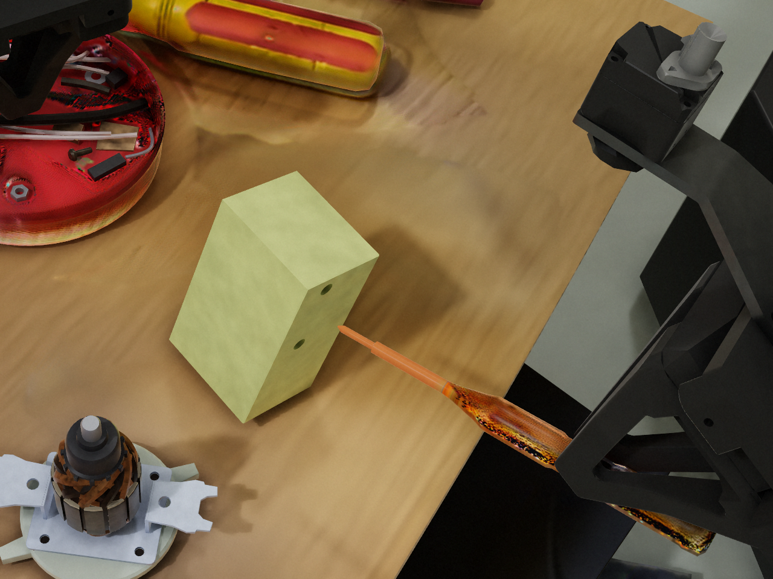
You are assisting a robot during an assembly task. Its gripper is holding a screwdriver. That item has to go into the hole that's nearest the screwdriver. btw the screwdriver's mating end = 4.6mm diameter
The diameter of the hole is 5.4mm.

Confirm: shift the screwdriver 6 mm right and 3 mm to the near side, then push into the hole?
No. Tilt the screwdriver's rear end 16° left, pivoting on its leading end. Then make that move, and guide it straight in.
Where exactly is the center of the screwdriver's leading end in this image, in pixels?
[337, 326]
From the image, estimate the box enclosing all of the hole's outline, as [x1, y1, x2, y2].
[320, 283, 332, 295]
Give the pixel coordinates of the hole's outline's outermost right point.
[332, 284]
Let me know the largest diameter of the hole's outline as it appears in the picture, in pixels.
16 px
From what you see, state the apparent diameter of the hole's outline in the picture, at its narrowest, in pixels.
5 px
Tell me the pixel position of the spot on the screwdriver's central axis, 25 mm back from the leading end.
[399, 361]
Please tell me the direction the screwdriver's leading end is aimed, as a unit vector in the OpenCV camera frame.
[-0.84, -0.47, 0.28]
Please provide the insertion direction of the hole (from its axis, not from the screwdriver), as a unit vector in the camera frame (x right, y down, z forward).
[-0.66, -0.68, 0.31]
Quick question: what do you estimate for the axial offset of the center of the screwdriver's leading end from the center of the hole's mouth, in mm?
11 mm
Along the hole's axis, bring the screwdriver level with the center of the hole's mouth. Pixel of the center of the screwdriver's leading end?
[316, 303]
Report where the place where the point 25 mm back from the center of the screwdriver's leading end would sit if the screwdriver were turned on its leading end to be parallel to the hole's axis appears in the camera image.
[386, 377]
